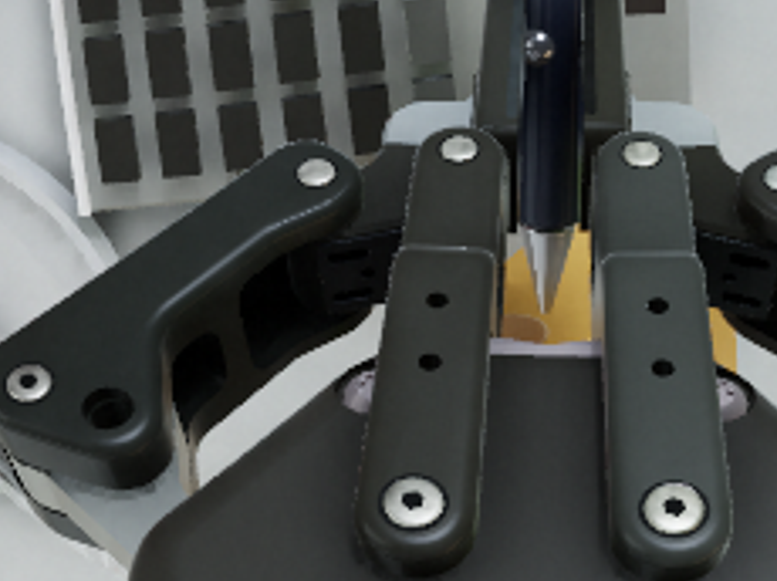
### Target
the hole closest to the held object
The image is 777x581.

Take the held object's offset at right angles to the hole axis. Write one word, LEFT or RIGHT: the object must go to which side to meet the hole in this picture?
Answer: LEFT
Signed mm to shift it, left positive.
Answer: 7.4 mm
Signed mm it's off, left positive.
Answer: -7.4 mm
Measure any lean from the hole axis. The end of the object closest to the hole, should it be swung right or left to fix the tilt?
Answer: It should be swung right.
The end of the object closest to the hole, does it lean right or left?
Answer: It leans left.
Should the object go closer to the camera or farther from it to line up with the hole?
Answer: Farther
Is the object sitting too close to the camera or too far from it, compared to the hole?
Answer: Too close
